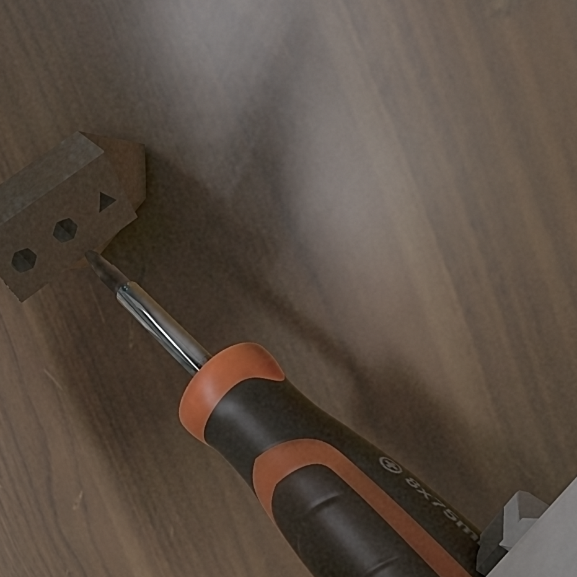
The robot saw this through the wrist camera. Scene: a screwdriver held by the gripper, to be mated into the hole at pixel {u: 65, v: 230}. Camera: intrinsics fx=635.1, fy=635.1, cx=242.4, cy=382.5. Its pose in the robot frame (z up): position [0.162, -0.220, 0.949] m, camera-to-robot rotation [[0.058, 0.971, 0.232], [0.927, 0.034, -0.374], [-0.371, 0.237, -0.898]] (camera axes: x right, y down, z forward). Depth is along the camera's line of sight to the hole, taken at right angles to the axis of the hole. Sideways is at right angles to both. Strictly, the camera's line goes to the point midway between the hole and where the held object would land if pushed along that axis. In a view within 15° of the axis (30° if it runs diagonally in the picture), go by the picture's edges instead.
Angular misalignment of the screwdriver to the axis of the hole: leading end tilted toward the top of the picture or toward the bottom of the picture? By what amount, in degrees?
0°

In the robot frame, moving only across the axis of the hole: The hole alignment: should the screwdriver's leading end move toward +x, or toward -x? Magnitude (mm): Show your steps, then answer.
Move toward the bottom of the picture ≈ -0.3 mm, along [0.66, -0.61, 0.45]
Move further from the camera ≈ -6.7 mm, along [0.60, 0.06, -0.80]
x: -0.3 × 0.66 + -6.7 × 0.6 = -4.2 mm
So: -x, 4.2 mm

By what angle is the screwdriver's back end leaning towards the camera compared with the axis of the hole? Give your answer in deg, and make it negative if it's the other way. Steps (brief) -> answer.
Leading end at [87, 253]
50 mm back along its center line: [173, 337]
If it were straight, that would be at [166, 328]
The difference has a component of 12.4 px further from the camera
At about 2.2 px/mm, that's 12.4 / 2.2 = 5.6 mm
Its back end leans asin(5.6 / 50) = 6° that way, so its leading end points nearer to the camera
So: -6

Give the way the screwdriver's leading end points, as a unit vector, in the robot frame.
[-0.53, -0.79, -0.32]

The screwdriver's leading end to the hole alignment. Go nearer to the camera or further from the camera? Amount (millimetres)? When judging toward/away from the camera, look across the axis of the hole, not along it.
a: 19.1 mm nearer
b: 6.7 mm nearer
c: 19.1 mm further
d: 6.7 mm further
b

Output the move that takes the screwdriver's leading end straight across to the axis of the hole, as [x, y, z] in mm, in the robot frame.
[-4.2, -0.2, 5.2]

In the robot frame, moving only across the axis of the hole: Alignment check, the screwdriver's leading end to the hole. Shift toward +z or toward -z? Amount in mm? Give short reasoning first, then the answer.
Move toward the bottom of the picture ≈ -0.3 mm, along [0.66, -0.61, 0.45]
Move further from the camera ≈ -6.7 mm, along [0.60, 0.06, -0.80]
z: -0.3 × 0.45 + -6.7 × -0.8 = 5.2 mm
So: +z, 5.2 mm

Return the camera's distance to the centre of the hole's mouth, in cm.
23.2 cm

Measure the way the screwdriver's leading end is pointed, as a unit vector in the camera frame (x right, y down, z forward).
[-0.64, -0.61, 0.46]

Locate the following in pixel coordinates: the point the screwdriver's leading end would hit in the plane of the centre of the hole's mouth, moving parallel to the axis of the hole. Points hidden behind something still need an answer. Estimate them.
[76, 242]

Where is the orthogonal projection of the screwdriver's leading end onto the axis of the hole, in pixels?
[76, 241]

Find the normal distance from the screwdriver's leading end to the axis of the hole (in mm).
6.7 mm
